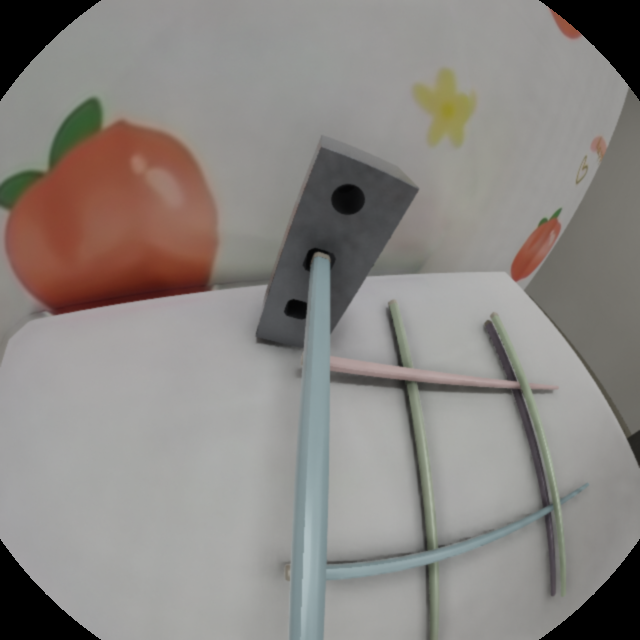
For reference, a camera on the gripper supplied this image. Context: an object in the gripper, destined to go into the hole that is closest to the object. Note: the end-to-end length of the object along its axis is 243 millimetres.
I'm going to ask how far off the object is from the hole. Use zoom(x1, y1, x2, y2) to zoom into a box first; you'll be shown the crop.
zoom(280, 210, 380, 310)
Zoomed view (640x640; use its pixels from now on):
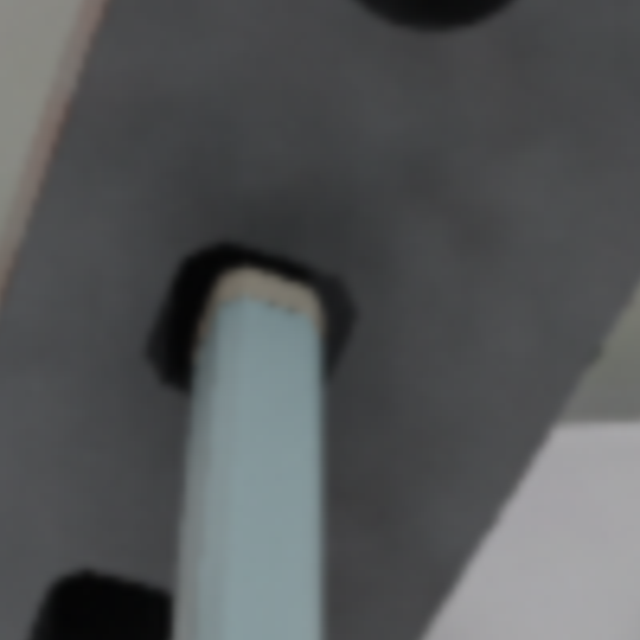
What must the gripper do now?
Swing the object's back end 3° away from the camera, pivoting on its leading end. Move the object 0.48 cm away from the camera. Then slide it straight in.
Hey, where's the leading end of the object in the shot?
(259, 313)
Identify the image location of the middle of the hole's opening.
(250, 333)
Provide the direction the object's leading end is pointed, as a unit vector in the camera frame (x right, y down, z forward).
[0.02, -0.69, 0.72]
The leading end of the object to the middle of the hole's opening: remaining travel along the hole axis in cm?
0.48 cm
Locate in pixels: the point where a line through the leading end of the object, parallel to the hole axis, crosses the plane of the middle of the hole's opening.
(260, 273)
